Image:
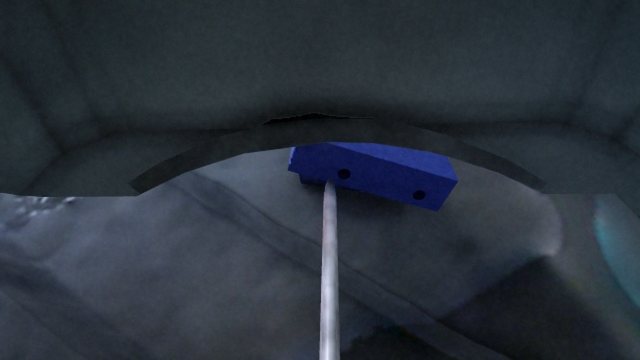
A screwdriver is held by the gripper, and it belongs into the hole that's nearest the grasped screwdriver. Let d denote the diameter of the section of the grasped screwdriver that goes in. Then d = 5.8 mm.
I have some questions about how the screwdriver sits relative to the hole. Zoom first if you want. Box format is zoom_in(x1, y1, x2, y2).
zoom_in(270, 140, 370, 240)
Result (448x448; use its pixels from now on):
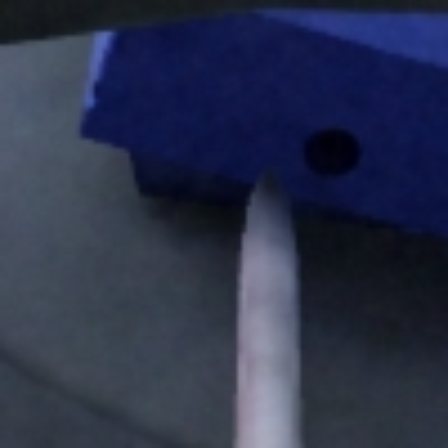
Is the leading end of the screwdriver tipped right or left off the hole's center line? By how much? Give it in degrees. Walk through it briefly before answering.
Leading end at [268, 173]
30 mm back along its center line: [270, 342]
If it were straight, that would be at [267, 357]
The difference has a component of 3.1 px right
At about 10.51 px/mm, that's 3.1 / 10.51 = 0.3 mm
Its rear end leans asin(0.3 / 30) = 1° that way, so its leading end points left
Final answer: left, 1°
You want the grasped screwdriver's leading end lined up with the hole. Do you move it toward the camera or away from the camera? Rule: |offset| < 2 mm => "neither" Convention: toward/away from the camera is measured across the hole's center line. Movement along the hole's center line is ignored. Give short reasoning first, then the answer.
Leading end at [268, 173], hole at [332, 152]
Gap along the axis ≈ 7.5 mm
Pushed straight in, it lands at [269, 135]
Its miss has a component of 19.0 px toward the camera
Scale that way ≈ 7.19 px/mm
Offset = 19.0 / 7.19 = 2.6 mm
Final answer: away
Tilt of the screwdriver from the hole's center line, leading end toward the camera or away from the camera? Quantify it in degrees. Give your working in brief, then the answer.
Leading end at [268, 173]
30 mm back along its center line: [270, 342]
If it were straight, that would be at [267, 357]
The difference has a component of 14.9 px toward the camera
At about 7.87 px/mm, that's 14.9 / 7.87 = 1.9 mm
Its rear end leans asin(1.9 / 30) = 4° that way, so its leading end points away from the camera
Final answer: away, 4°
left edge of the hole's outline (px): [302, 153]
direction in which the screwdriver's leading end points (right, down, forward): [0.02, -0.54, 0.84]
